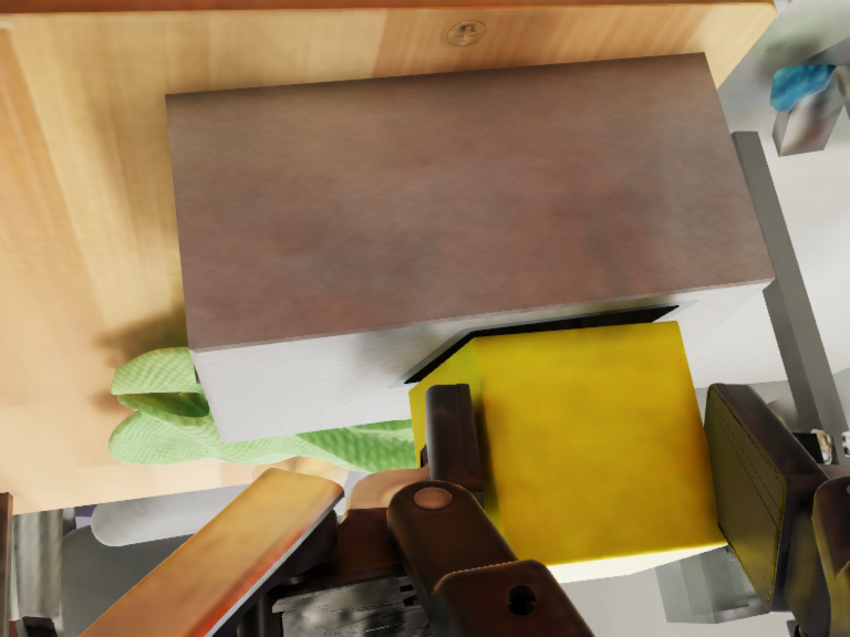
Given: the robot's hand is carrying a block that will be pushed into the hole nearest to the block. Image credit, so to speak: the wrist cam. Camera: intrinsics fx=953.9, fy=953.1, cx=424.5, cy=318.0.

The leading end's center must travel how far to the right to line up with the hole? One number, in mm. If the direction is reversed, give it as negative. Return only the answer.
0

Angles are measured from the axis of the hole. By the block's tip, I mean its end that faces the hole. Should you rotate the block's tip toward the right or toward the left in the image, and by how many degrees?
Toward the left, 2°

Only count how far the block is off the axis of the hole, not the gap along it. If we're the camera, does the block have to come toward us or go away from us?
away from us

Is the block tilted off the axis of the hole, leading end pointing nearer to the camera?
no

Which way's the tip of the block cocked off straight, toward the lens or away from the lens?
Away
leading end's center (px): (536, 357)
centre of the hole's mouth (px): (534, 346)
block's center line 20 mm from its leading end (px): (555, 457)
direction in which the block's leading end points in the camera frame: [-0.13, -0.92, 0.38]
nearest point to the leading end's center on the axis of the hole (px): (537, 359)
